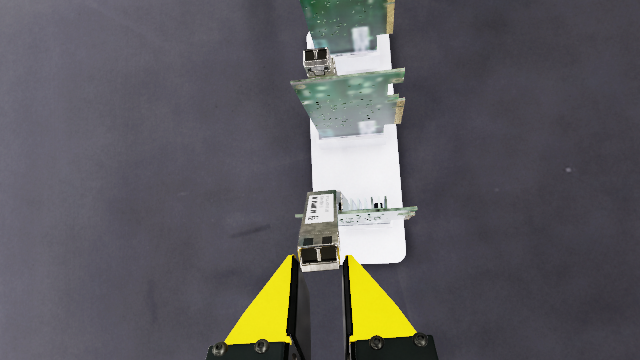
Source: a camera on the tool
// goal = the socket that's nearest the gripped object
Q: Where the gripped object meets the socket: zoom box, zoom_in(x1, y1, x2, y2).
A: zoom_in(240, 120, 380, 260)
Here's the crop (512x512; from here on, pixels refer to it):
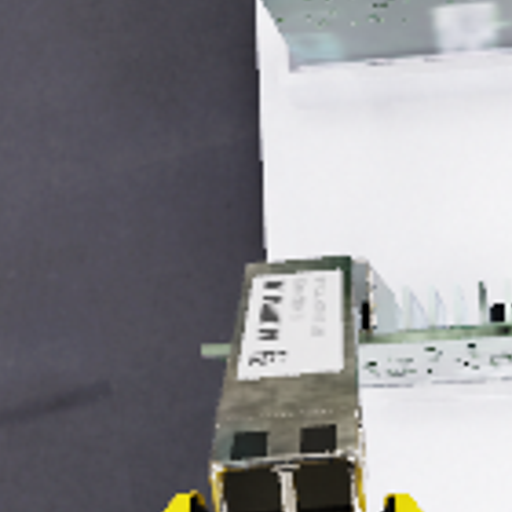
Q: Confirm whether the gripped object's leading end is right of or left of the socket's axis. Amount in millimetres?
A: 0.1 mm right
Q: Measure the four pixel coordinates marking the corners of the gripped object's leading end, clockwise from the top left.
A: [245, 262], [351, 252], [357, 314], [253, 323]
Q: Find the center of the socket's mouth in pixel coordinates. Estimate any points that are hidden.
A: [319, 300]
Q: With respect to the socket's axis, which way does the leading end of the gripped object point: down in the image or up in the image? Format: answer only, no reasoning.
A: up
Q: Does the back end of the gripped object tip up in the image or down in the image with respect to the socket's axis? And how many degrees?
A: 26° down
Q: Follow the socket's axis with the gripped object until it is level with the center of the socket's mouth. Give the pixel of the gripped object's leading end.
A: [320, 301]
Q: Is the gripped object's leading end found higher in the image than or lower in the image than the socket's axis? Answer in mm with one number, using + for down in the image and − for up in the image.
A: 0.2
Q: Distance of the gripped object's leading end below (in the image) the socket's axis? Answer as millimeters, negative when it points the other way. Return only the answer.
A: 0.2
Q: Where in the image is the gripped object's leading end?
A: [302, 288]
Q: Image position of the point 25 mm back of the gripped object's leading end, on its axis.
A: [297, 363]
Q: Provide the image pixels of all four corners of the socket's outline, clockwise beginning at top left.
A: [269, 269], [366, 262], [371, 331], [272, 337]
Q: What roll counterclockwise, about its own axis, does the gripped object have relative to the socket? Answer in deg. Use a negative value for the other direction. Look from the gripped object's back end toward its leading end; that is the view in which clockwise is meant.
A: 1
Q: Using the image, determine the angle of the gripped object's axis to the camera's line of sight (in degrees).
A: 20
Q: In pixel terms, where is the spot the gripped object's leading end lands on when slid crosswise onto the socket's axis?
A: [301, 286]
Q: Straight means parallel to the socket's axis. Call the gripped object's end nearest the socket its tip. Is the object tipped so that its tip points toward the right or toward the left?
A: Its tip points toward the left.
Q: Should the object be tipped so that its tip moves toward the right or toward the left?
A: Its tip should move toward the right.
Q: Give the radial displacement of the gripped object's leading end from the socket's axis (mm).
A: 0.3
